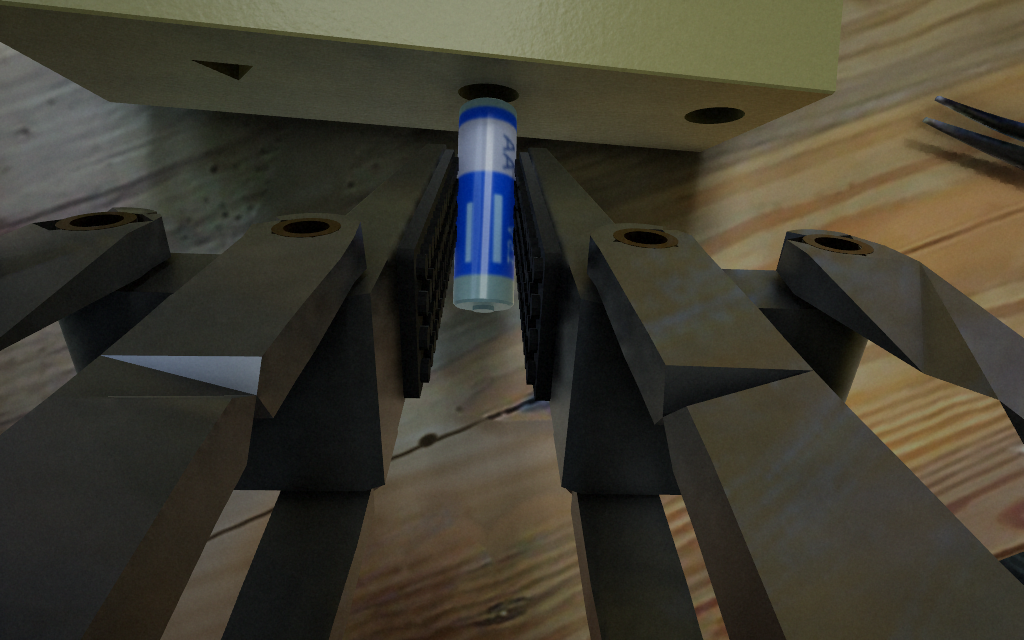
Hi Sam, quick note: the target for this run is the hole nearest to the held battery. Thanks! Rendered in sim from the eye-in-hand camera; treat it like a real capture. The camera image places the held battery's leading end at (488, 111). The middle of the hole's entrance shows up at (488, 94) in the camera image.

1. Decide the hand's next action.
Tilt the held battery's tail end 13 degrees away from the camera, pivoting on its leading end. Then slide it straight in.
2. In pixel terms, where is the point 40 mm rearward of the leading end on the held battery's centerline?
(484, 272)
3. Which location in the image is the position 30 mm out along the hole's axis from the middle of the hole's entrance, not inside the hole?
(483, 219)
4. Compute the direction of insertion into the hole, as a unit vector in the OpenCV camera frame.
[0.04, -1.00, -0.08]
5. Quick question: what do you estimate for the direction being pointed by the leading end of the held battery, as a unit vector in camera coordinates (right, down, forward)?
[0.02, -0.99, 0.15]
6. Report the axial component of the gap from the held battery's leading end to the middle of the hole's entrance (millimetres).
4.0 mm
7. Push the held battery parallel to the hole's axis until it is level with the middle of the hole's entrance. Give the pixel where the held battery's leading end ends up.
(488, 94)
